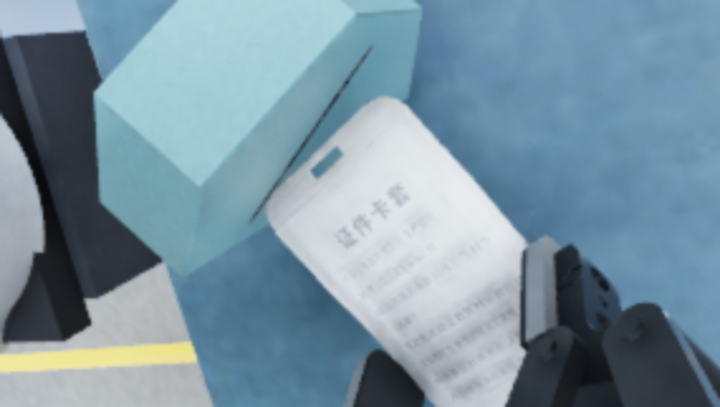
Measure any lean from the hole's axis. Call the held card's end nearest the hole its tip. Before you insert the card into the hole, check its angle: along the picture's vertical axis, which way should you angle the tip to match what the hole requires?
Down

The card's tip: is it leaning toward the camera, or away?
toward
